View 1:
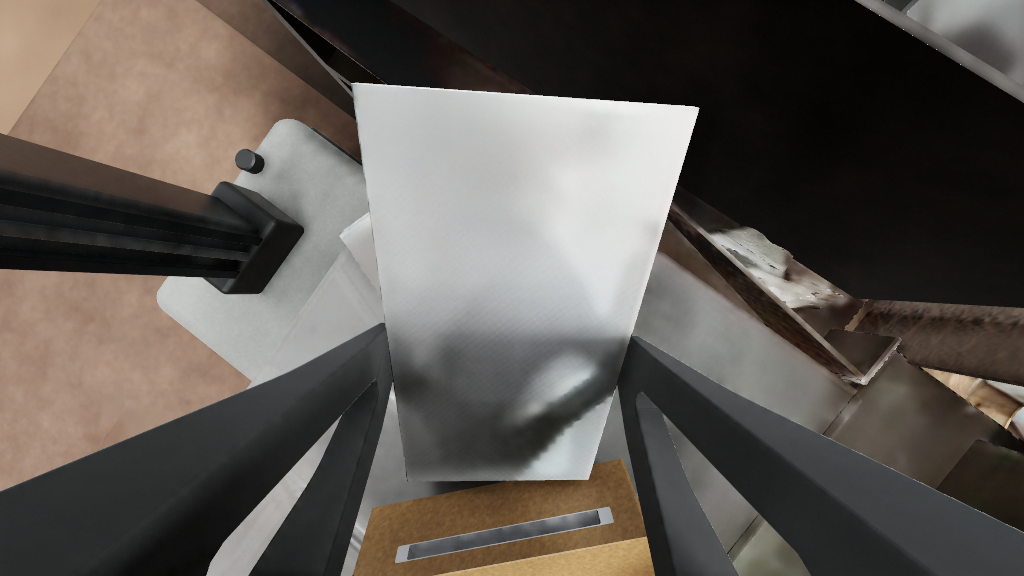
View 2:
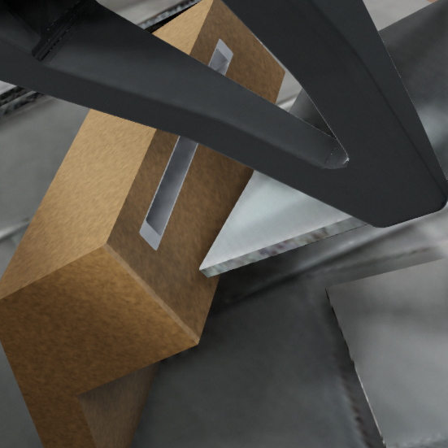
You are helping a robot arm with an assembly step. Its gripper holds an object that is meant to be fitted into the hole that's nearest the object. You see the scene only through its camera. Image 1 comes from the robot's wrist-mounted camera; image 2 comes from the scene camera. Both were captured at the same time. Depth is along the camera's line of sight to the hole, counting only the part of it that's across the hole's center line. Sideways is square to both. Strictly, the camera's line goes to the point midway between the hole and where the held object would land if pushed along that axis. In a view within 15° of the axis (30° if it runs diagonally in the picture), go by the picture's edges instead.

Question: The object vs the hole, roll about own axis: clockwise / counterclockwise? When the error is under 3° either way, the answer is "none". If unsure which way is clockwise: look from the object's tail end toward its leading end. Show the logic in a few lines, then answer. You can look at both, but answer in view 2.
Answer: Across its leading end, its midline runs from (261, 158) to (271, 167)
Matched to the hole, that would run from (261, 158) to (271, 167)
So it's rolled about 0°
Answer: none
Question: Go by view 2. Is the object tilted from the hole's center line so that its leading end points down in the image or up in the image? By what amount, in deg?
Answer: 2° up
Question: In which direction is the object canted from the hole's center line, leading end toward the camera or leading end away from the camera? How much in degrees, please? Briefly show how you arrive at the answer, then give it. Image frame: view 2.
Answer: If it were straight, the object would be seen about 61° from end-on
It's seen about 44° from end-on
Its tail end leans 61 - 44 = 17° toward the camera, so its leading end points away from the camera
Answer: 17° away
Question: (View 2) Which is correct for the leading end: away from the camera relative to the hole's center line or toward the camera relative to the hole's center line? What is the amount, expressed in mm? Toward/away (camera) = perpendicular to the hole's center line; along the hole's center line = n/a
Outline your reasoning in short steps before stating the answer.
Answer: View 2: leading end at (266, 163), hole at (191, 133)
View 1: leading end at (499, 476), hole at (502, 534)
Let g be the gap along the axis, d the offset away from view 2's camera, and s the offset downward in view 2
s ≈ 12.7 mm
In view 2 it looks 10.1 mm out along the axis: 0.85 g + 0.52 d - 0.02 s = 10.1
In view 1 it looks 6.5 mm across the axis (right is positive): -0.7 d + 0.72 s = 6.5
Solving: g = 9.9 mm, d = 3.8 mm
Answer: 3.8 mm away
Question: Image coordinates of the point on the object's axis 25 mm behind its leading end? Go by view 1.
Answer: (503, 427)
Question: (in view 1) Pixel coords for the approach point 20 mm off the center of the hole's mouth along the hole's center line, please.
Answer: (485, 496)
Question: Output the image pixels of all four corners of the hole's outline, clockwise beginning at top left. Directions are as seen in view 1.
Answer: (409, 545), (597, 509), (601, 524), (406, 560)
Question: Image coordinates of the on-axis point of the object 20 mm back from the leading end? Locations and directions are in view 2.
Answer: (333, 133)
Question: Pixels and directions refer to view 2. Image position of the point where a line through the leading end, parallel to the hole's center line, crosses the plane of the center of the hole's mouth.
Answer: (229, 182)
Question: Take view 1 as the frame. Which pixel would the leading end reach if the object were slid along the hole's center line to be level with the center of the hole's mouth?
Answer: (506, 494)
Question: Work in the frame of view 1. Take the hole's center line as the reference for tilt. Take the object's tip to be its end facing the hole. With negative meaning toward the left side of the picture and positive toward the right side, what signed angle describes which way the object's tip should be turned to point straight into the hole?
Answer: +14°
